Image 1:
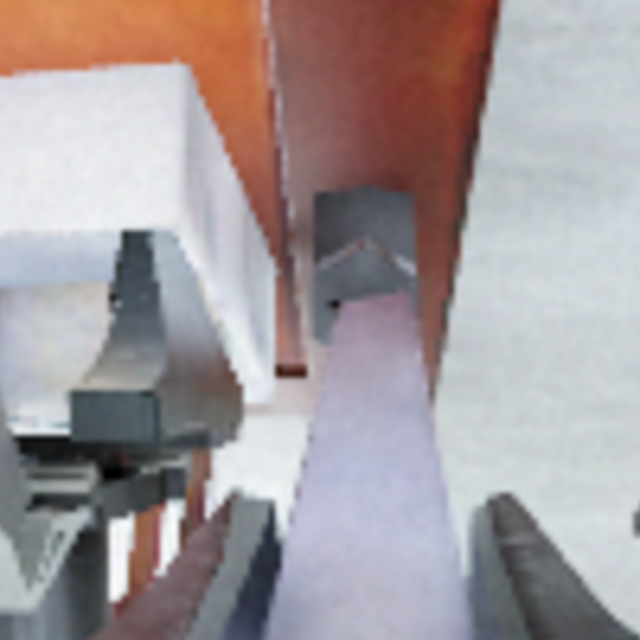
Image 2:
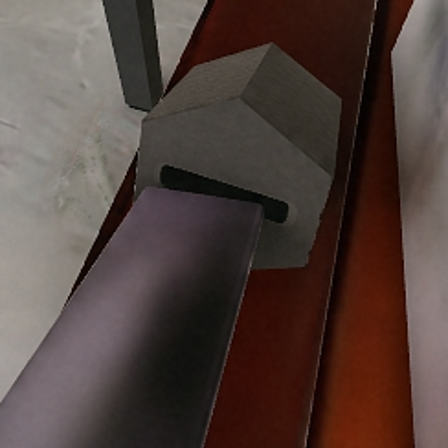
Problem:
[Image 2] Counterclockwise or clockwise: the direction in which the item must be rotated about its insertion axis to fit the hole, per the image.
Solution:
clockwise

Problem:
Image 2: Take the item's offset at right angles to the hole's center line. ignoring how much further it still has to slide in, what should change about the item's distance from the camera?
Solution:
make it closer

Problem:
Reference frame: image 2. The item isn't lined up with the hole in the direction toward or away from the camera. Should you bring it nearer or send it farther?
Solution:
Nearer

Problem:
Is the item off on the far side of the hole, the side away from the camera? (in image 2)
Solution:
Yes

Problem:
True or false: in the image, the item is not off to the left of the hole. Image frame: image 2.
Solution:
False

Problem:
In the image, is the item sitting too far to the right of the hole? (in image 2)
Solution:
No

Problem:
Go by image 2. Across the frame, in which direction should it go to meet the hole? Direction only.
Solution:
right
